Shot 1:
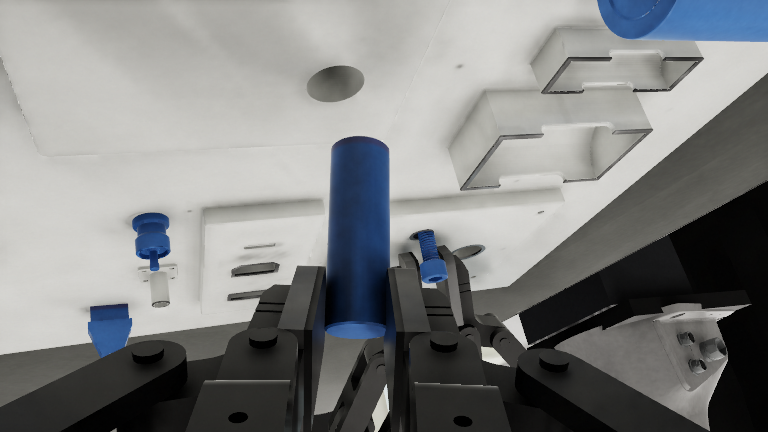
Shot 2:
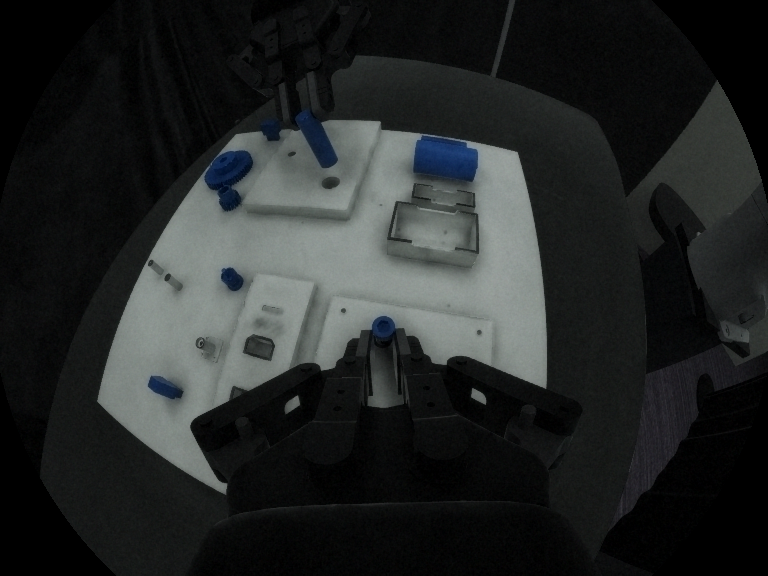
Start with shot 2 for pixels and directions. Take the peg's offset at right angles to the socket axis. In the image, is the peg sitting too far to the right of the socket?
Yes
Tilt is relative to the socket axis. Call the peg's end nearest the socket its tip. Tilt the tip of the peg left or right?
Left
